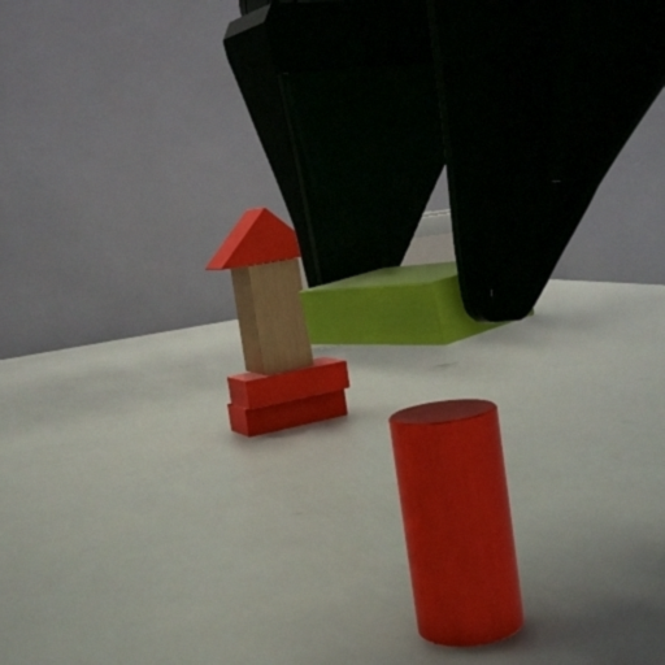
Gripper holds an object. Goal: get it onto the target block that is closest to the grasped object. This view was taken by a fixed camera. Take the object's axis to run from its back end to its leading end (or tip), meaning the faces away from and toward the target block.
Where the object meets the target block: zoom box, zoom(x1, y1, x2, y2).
zoom(230, 160, 580, 510)
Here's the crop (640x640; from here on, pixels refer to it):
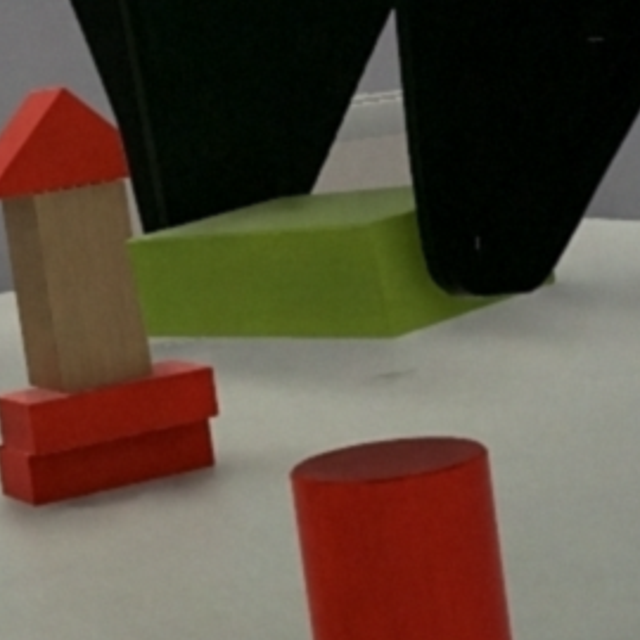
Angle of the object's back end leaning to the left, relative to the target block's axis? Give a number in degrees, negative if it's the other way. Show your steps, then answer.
Leading end at (340, 312)
10 mm back along its center line: (324, 233)
If it were straight, that would be at (329, 232)
The difference has a component of 5.7 px to the left
At about 8.2 px/mm, that's 5.7 / 8.2 = 0.7 mm
Its back end leans asin(0.7 / 10) = 4° that way, so its leading end points to the right
Final answer: 4
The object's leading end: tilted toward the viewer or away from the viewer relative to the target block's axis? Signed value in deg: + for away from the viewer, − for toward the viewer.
1
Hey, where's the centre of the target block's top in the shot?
(387, 457)
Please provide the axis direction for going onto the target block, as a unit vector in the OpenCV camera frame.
[0.14, 0.98, 0.12]
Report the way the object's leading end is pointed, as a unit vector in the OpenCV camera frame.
[0.21, 0.97, 0.13]
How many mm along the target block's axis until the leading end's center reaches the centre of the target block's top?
18.5 mm
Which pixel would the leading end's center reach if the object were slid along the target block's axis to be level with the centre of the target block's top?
(360, 459)
